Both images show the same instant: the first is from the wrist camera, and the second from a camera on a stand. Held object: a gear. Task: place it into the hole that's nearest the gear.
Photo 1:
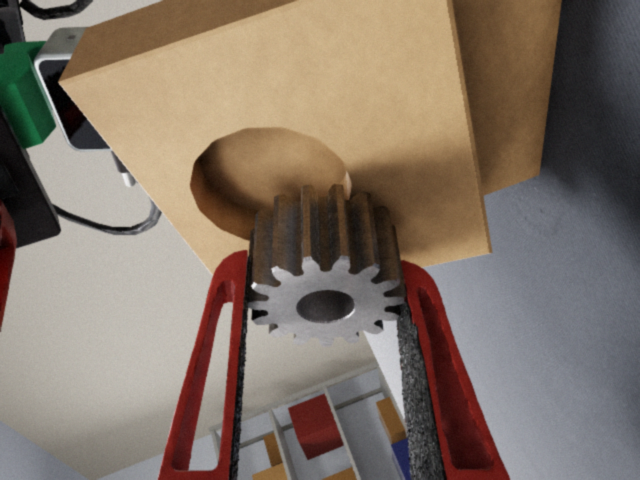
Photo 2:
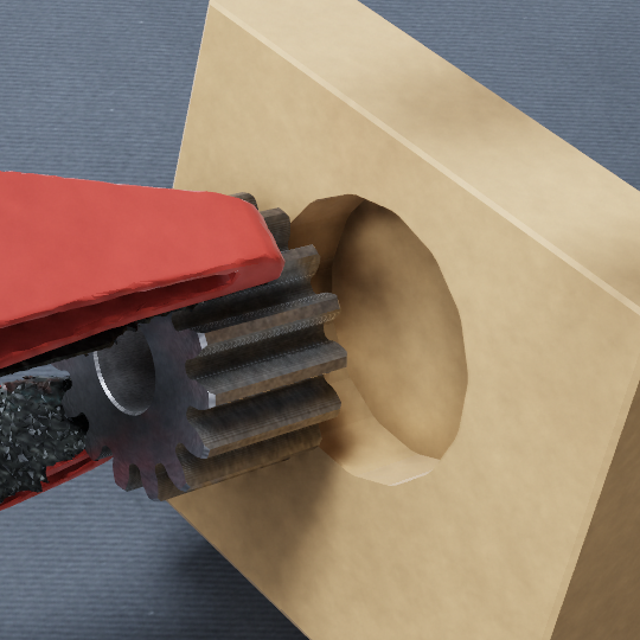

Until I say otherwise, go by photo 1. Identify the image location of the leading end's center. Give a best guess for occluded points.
[322, 234]
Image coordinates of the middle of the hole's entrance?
[271, 191]
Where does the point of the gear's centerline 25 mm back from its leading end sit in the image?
[326, 305]
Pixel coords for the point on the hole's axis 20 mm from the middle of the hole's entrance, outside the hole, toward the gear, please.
[267, 247]
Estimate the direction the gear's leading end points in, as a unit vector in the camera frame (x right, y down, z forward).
[-0.03, -0.76, 0.65]
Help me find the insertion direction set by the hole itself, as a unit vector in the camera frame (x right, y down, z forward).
[-0.01, -0.75, 0.66]
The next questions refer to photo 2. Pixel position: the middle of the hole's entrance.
[362, 340]
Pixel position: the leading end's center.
[260, 326]
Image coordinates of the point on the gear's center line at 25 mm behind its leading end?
[126, 362]
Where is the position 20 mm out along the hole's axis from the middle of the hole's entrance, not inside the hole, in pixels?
[257, 371]
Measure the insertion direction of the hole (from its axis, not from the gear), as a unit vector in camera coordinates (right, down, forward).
[0.73, -0.20, 0.66]
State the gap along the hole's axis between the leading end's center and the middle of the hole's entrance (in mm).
2 mm
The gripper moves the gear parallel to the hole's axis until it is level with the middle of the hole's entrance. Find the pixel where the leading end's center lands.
[272, 322]
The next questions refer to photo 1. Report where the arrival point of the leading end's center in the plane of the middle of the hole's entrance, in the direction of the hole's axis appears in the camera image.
[322, 228]
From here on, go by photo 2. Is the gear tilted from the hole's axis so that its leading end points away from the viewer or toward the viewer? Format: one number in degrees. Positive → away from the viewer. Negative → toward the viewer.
-1
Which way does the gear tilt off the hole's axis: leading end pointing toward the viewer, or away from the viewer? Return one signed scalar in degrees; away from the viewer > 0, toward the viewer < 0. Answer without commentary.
-1
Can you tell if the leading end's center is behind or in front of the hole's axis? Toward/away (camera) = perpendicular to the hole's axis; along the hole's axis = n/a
behind
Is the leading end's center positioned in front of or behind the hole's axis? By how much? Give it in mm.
behind, 20 mm
